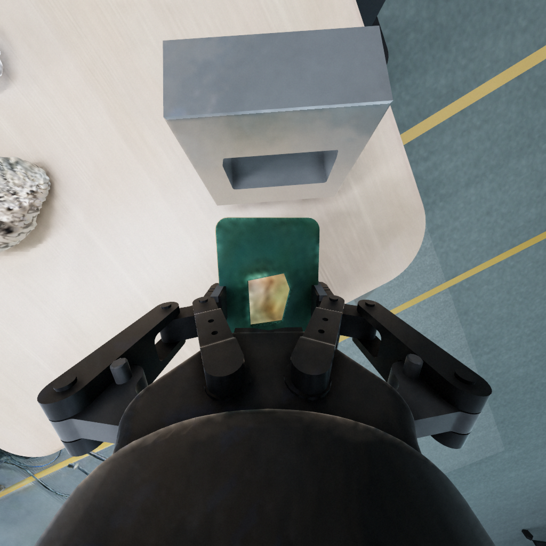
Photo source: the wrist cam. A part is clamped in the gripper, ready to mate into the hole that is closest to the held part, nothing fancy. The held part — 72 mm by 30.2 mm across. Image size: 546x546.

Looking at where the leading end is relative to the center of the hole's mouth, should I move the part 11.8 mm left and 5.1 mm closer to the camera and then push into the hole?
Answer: No. That move goes the wrong way. Swing the part's tail end 4.5 degrees right and 16.0 degrees closer to the camera, pivoting on its leading end. Shift the part 11.8 mm right and 5.1 mm closer to the camera. Then slide it straight in.
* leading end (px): [267, 218]
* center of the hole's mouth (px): [279, 172]
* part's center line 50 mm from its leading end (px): [268, 285]
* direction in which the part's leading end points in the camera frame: [-0.01, -0.99, -0.15]
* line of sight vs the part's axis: 82.8 degrees
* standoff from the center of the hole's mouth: 31.6 mm
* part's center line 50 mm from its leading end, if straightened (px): [272, 286]
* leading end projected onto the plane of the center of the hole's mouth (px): [264, 178]
